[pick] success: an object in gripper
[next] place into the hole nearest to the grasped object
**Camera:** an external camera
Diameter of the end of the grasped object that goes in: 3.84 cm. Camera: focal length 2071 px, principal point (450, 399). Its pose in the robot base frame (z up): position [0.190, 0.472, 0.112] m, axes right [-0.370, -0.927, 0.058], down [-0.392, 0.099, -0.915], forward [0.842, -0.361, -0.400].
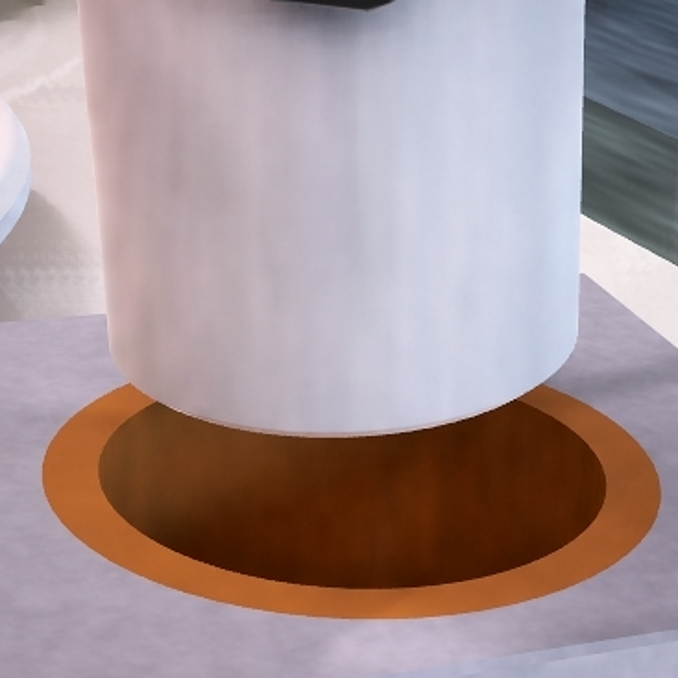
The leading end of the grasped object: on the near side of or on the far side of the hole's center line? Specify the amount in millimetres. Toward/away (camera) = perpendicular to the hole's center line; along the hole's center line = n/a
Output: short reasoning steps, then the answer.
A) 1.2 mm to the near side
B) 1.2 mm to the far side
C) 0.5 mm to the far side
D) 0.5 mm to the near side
Lower end at (345, 339), hole at (354, 466)
Gap along the axis ≈ 10.9 mm
Pushed straight in, it lands at (340, 459)
Its miss has a component of 6.4 px to the far side
Scale that way ≈ 5.12 px/mm
Offset = 6.4 / 5.12 = 1.2 mm
Answer: B
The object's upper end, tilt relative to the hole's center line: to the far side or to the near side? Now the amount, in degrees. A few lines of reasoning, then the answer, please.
Lower end at (345, 339)
20 mm back along its center line: (336, 106)
If it were straight, that would be at (354, 103)
The difference has a component of 2.5 px to the near side
At about 3.48 px/mm, that's 2.5 / 3.48 = 0.7 mm
Its upper end leans asin(0.7 / 20) = 2° that way, so its lower end points to the far side
Answer: 2 degrees to the near side
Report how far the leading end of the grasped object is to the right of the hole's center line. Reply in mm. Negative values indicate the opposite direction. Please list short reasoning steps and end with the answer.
Lower end at (345, 339), hole at (354, 466)
Gap along the axis ≈ 10.9 mm
Pushed straight in, it lands at (340, 459)
Its miss has a component of 14.3 px left
Scale that way ≈ 11.9 px/mm
Offset = 14.3 / 11.9 = 1.2 mm
Answer: -1.2
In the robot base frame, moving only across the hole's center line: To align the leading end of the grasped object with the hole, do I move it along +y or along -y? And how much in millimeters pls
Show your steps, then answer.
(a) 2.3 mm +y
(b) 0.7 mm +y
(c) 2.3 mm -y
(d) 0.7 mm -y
Move right ≈ 1.2 mm, along [-0.34, -0.94, 0.00]
Move to the far side ≈ -1.2 mm, along [0.94, -0.34, 0.00]
y: 1.2 × -0.94 + -1.2 × -0.34 = -0.7 mm
Answer: d
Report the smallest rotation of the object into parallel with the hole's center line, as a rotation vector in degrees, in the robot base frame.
[4, 1, 0]
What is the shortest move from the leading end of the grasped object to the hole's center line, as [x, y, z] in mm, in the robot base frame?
[-1.6, -0.7, 0.0]
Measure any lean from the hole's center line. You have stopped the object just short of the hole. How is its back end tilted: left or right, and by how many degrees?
Left, 4°
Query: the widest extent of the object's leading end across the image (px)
466
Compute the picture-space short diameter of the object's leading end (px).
191
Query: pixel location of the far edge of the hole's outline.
(357, 367)
